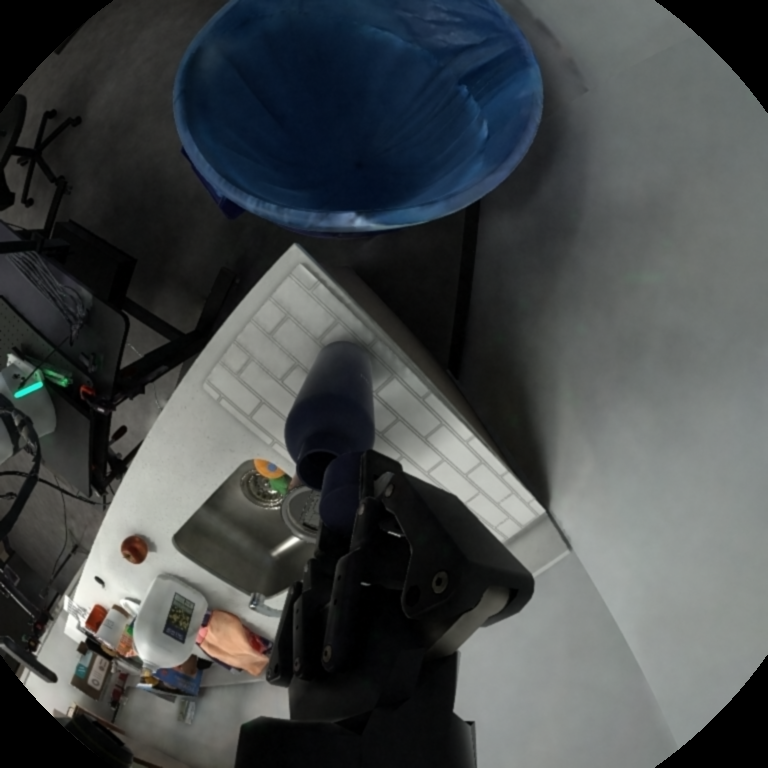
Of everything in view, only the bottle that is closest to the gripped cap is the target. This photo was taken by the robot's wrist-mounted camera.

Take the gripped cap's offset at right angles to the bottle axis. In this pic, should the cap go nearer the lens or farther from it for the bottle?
Farther

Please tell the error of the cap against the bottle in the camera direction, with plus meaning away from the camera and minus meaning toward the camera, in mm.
-16.7 mm

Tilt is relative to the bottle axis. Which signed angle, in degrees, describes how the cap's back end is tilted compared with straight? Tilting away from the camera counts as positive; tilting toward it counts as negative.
+3°

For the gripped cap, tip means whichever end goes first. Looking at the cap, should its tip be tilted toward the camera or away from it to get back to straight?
away

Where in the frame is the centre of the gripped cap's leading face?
(361, 479)

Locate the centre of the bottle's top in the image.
(322, 471)

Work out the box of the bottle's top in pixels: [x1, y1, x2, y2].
[296, 448, 350, 492]

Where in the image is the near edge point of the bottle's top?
(324, 448)

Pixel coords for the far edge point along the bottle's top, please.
(321, 492)

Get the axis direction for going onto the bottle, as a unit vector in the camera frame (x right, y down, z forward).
[-0.06, -0.36, 0.93]

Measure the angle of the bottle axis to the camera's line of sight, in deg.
38 degrees

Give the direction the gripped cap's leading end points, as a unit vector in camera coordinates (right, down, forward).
[-0.03, -0.42, 0.91]

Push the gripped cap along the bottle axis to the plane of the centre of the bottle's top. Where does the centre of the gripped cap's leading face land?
(361, 454)
